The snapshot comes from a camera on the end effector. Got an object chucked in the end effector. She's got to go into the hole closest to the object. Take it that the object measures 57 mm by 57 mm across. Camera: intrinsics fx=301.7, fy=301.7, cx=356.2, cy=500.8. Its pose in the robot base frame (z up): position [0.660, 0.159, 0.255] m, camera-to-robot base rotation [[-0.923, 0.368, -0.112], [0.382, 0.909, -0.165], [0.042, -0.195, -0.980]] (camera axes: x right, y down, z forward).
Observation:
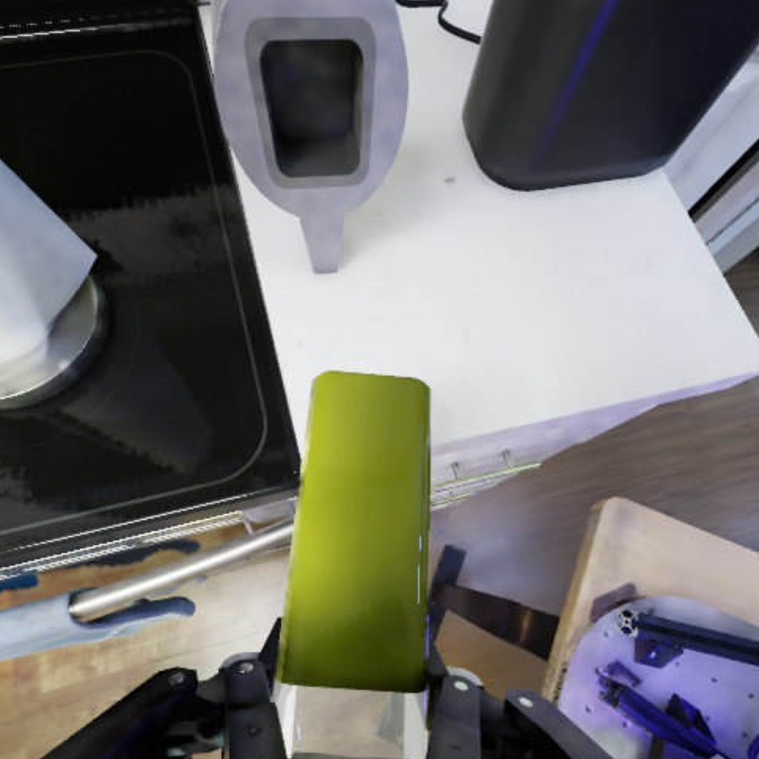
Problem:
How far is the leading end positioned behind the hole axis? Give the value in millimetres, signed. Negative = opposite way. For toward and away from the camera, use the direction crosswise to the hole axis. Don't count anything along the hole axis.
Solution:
4.6

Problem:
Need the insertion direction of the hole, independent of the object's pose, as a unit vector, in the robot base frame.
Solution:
[-0.27, -0.96, 0.00]
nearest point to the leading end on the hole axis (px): (352, 403)

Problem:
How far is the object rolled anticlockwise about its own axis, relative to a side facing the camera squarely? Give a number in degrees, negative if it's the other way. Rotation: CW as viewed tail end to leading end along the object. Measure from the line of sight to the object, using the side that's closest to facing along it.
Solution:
-2

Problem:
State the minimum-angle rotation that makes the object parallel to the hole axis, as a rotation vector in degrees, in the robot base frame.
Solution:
[-2, 1, 11]

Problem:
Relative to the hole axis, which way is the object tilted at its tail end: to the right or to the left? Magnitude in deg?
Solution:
11 degrees left

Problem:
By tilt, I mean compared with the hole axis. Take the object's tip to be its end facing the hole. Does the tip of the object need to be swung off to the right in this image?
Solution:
No.
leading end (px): (368, 405)

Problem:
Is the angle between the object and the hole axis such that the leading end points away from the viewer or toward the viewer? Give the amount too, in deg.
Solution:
4 degrees away

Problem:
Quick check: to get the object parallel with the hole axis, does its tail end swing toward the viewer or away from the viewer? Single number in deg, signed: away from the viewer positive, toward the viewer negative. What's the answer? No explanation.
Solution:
4
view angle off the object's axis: 58 degrees
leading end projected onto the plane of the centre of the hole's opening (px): (329, 125)
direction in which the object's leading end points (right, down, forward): [0.07, -0.97, 0.24]

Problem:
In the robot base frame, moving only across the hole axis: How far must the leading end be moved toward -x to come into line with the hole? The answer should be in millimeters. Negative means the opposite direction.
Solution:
-8.5
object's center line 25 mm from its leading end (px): (365, 447)
